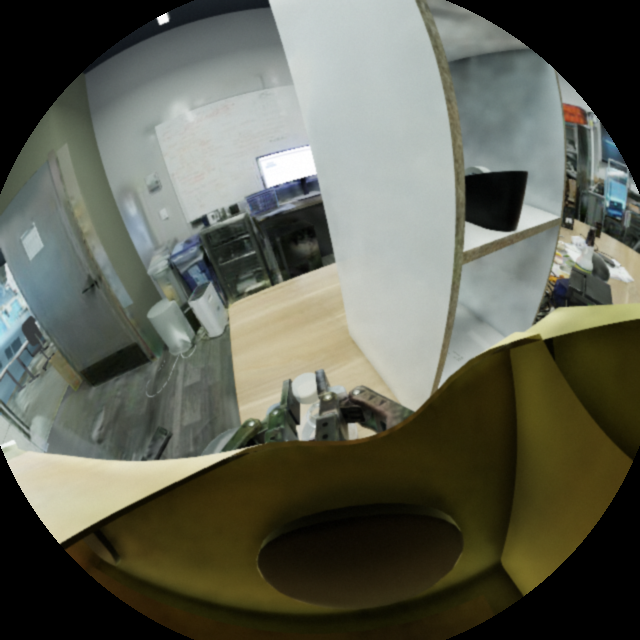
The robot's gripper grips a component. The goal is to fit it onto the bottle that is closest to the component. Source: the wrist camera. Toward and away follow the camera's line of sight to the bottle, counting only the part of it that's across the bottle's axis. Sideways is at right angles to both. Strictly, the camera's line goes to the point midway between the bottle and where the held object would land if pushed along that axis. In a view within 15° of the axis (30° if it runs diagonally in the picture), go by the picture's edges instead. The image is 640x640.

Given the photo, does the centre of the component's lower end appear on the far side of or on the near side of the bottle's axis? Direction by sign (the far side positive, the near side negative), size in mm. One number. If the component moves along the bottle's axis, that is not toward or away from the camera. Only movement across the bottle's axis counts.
-4.5
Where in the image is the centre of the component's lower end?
(309, 391)
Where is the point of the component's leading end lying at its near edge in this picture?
(314, 402)
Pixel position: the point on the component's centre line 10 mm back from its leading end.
(305, 384)
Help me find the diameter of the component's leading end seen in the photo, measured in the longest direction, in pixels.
30 px
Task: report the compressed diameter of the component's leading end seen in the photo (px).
23 px
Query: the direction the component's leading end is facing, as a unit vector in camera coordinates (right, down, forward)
[0.31, 0.76, 0.57]
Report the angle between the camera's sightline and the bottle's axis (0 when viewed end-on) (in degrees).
32°
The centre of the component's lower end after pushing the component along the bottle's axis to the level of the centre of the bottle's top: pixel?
(319, 413)
